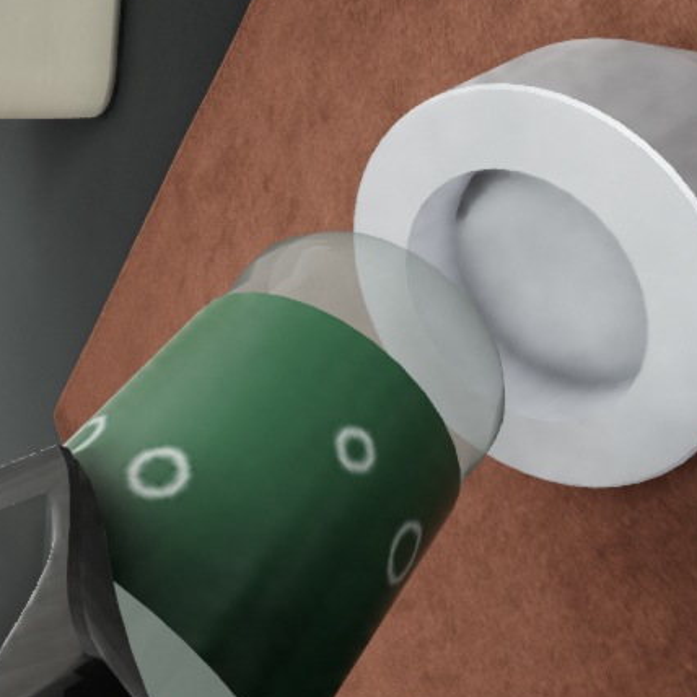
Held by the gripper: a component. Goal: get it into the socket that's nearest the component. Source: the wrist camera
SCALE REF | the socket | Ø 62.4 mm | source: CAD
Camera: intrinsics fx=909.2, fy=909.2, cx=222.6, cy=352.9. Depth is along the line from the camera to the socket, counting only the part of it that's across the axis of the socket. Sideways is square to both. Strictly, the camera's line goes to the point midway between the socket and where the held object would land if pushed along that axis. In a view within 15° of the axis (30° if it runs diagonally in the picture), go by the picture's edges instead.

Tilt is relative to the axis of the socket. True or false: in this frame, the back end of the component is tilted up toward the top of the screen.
False
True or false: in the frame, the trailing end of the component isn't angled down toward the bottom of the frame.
False
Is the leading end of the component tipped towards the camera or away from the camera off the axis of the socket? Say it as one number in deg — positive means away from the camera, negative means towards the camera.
1
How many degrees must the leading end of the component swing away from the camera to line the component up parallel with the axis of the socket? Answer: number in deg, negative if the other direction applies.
-1
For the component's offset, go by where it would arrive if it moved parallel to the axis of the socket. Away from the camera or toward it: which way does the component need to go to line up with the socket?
toward
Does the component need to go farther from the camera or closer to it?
Closer to the camera, by 4.2 mm.
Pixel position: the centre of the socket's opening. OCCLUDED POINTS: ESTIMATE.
(514, 300)
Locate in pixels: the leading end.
(377, 342)
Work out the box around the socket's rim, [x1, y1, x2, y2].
[405, 169, 647, 421]
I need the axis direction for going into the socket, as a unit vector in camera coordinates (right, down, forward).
[0.75, -0.44, 0.50]
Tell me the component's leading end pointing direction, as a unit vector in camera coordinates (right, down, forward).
[0.58, -0.61, 0.53]
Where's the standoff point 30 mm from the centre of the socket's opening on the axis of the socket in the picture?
(431, 358)
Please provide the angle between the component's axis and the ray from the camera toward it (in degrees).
51
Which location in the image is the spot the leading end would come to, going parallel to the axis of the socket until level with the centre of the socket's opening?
(479, 275)
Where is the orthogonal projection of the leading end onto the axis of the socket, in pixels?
(413, 371)
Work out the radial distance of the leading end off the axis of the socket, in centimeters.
1.01
